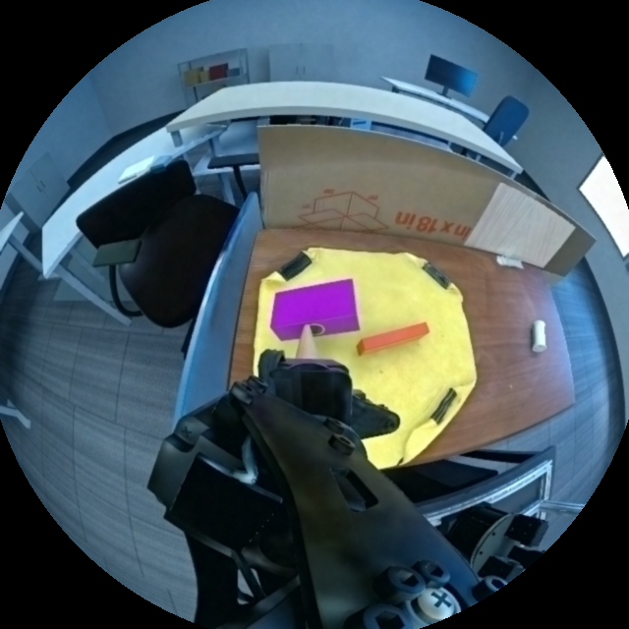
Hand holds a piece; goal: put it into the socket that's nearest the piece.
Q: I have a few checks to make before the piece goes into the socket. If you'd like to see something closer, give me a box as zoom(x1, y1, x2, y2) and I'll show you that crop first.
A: zoom(270, 280, 370, 380)
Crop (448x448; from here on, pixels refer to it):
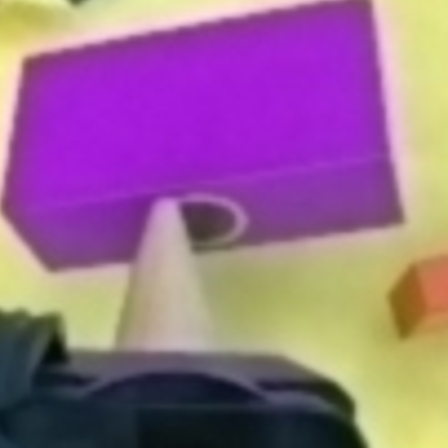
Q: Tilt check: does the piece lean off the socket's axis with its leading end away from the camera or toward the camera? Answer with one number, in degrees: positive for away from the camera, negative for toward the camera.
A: -9
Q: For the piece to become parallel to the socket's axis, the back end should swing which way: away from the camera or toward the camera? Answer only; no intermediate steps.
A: toward
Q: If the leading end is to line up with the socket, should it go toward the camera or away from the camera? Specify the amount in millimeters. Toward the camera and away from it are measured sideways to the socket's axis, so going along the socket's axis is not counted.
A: away, 7.9 mm
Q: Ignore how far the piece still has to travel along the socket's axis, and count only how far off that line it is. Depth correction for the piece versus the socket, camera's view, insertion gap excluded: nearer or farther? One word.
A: farther
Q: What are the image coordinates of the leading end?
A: (165, 199)
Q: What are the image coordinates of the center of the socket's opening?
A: (200, 221)
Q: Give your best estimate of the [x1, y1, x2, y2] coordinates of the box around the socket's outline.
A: [162, 200, 237, 241]
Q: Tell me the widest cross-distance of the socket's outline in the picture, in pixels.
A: 75 px
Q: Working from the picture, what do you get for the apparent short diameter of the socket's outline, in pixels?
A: 40 px
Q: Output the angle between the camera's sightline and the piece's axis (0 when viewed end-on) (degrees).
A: 65°
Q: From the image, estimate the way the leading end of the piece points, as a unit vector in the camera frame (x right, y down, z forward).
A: [0.02, -0.89, 0.46]
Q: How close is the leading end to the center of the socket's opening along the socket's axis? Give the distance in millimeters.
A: 0.2 mm
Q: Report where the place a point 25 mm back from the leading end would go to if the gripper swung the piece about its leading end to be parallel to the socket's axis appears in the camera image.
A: (161, 316)
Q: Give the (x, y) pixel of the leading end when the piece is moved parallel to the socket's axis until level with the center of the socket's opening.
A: (165, 198)
